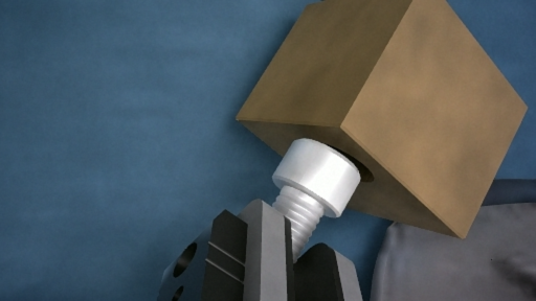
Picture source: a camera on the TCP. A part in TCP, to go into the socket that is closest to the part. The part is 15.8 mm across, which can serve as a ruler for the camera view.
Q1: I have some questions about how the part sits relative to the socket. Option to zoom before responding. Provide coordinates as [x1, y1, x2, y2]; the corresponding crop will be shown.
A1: [220, 40, 420, 240]
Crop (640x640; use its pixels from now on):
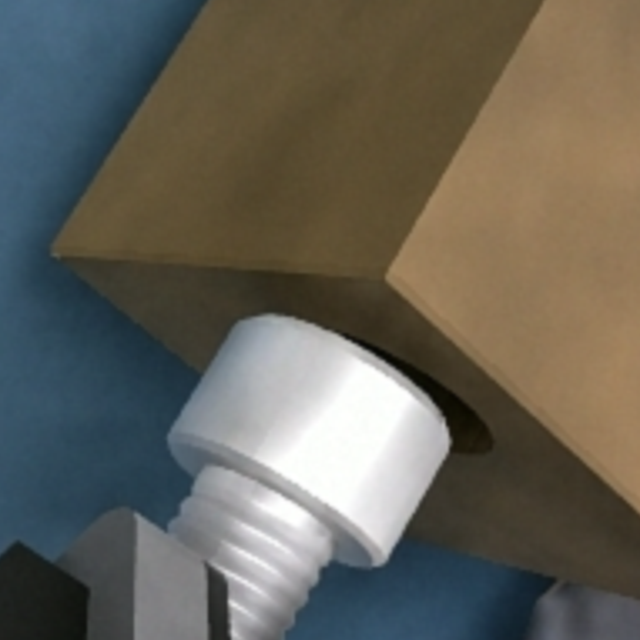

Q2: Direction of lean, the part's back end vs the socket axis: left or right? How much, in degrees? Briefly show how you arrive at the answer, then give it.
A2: Leading end at [347, 375]
10 mm back along its center line: [270, 506]
If it were straight, that would be at [271, 507]
The difference has a component of 1.6 px left
At about 15.9 px/mm, that's 1.6 / 15.9 = 0.1 mm
Its back end leans asin(0.1 / 10) = 1° that way, so its leading end points right
=> left, 1°

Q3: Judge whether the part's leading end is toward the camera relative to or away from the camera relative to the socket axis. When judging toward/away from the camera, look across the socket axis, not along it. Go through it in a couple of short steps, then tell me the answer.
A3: Leading end at [347, 375], socket at [385, 391]
Gap along the axis ≈ 2.9 mm
Pushed straight in, it lands at [369, 338]
Its miss has a component of 38.2 px toward the camera
Scale that way ≈ 4.3 px/mm
Offset = 38.2 / 4.3 = 8.9 mm
=> toward

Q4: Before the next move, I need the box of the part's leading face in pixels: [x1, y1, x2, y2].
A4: [240, 305, 458, 442]
